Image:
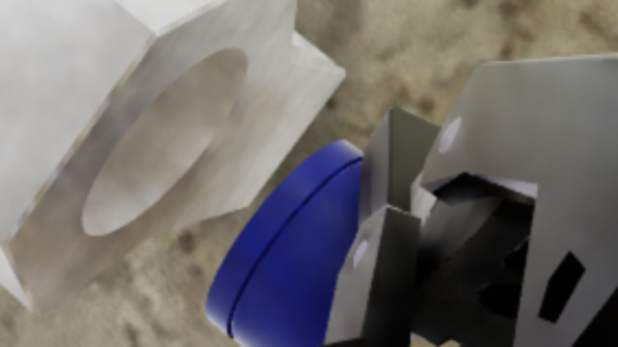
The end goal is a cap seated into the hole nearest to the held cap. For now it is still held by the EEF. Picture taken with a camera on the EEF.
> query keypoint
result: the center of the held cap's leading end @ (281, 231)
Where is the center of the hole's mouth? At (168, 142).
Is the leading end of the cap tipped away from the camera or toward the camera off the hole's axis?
Away
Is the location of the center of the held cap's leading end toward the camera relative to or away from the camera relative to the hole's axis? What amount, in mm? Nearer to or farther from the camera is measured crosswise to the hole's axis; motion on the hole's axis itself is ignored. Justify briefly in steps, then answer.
Leading end at (281, 231), hole at (168, 142)
Gap along the axis ≈ 19.6 mm
Pushed straight in, it lands at (179, 146)
Its miss has a component of 10.5 px away from the camera
Scale that way ≈ 2.06 px/mm
Offset = 10.5 / 2.06 = 5.1 mm
Answer: Away, 5.1 mm
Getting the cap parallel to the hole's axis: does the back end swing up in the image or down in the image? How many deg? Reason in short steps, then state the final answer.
Leading end at (281, 231)
10 mm back along its center line: (336, 274)
If it were straight, that would be at (335, 277)
The difference has a component of 2.0 px up in the image
At about 7.25 px/mm, that's 2.0 / 7.25 = 0.3 mm
Its back end leans asin(0.3 / 10) = 2° that way, so its leading end points down in the image
Answer: Down, 2°
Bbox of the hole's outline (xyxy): [82, 47, 247, 235]
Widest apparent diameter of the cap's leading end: 225 px
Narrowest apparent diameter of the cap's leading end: 60 px
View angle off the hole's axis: 73°
